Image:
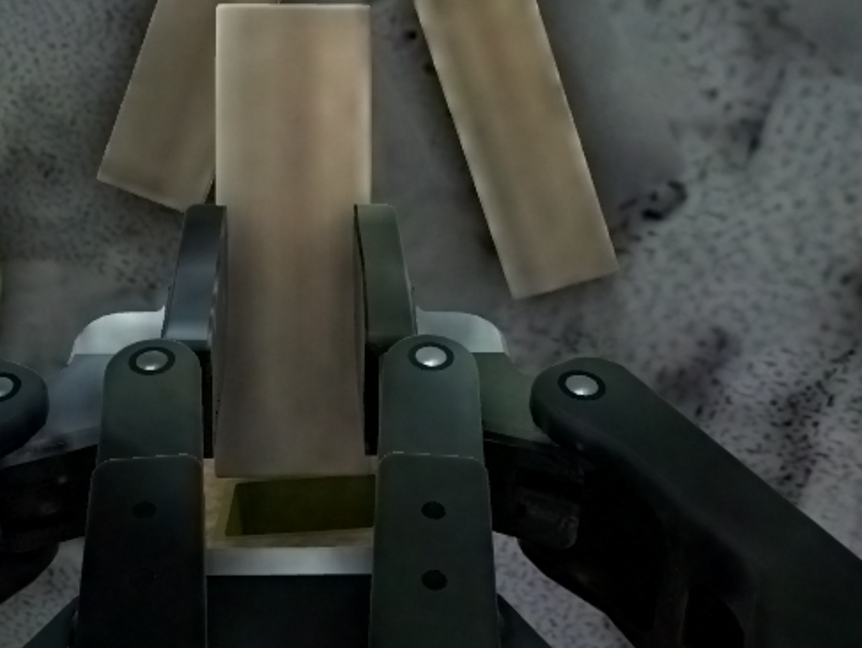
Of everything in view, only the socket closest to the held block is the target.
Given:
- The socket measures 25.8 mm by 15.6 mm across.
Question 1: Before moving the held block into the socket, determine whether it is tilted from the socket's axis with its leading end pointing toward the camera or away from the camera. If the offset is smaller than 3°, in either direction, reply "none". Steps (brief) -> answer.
If it were straight, the held block would be seen about 58° from end-on
It's seen about 72° from end-on
Its rear end leans 72 - 58 = 14° away from the camera, so its leading end points toward the camera
Answer: Toward
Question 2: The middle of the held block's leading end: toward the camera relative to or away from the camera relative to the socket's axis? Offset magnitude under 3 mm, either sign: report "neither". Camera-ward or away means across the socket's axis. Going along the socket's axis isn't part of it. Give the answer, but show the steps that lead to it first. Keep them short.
Leading end at (291, 463), socket at (302, 504)
Gap along the axis ≈ 14.7 mm
Pushed straight in, it lands at (302, 540)
Its miss has a component of 35.9 px toward the camera
Scale that way ≈ 3.55 px/mm
Offset = 35.9 / 3.55 = 10.1 mm
Answer: Toward
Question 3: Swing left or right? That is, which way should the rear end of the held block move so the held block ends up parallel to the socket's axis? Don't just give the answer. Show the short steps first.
Leading end at (291, 463)
50 mm back along its center line: (291, 159)
If it were straight, that would be at (251, 178)
The difference has a component of 43.8 px right
At about 6.23 px/mm, that's 43.8 / 6.23 = 7.0 mm
Its rear end leans asin(7.0 / 50) = 8° that way, so its leading end points left
Answer: Left
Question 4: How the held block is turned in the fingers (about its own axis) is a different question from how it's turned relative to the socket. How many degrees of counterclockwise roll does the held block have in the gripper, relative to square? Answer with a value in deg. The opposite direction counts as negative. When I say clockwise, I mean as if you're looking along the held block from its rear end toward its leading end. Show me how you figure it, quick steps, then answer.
Across its leading end, its midline runs from (215, 464) to (366, 461)
Square in the fingers, that would run from (215, 463) to (366, 463)
So it's rolled about 3° counterclockwise
Answer: 3
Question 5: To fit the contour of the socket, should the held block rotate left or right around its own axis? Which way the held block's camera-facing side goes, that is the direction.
Left
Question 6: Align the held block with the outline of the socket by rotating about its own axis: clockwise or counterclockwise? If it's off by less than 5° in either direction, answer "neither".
Clockwise
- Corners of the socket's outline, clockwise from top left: (235, 482), (376, 473), (374, 527), (224, 536)
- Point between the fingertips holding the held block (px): (293, 255)
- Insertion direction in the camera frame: [0.12, 0.96, 0.23]
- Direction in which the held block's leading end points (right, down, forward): [0.00, 1.00, -0.01]
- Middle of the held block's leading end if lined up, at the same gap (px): (291, 429)
